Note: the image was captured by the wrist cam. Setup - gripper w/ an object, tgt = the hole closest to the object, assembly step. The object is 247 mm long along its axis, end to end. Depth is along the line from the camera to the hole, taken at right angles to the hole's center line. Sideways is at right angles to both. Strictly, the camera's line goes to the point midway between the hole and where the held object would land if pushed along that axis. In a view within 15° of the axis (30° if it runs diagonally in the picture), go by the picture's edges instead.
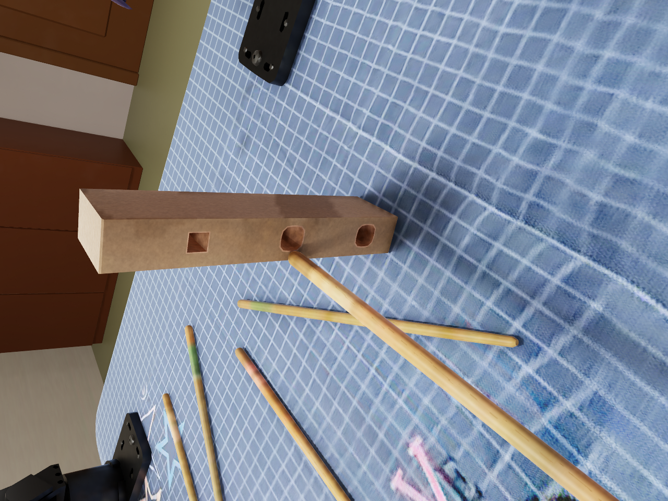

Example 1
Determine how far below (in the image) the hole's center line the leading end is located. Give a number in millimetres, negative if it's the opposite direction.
6.8
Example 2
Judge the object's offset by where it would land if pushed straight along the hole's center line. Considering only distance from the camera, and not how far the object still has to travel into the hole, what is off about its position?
It is too far from the camera
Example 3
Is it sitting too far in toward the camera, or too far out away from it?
Too far out away from it
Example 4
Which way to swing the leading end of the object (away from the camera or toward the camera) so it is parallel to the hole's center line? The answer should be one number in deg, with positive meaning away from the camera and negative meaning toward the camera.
-1
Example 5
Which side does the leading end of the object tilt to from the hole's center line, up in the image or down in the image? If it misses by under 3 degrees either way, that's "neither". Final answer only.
neither
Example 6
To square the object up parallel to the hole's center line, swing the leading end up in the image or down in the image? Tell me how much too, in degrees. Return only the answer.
1 degree down
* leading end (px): (292, 255)
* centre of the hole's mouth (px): (292, 238)
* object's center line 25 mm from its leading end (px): (320, 277)
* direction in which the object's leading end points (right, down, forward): [-0.57, -0.40, 0.72]
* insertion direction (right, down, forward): [-0.59, -0.39, 0.71]
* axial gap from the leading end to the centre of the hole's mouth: 1.0 mm
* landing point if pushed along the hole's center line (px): (291, 255)
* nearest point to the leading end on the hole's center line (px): (293, 239)
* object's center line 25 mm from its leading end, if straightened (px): (321, 277)
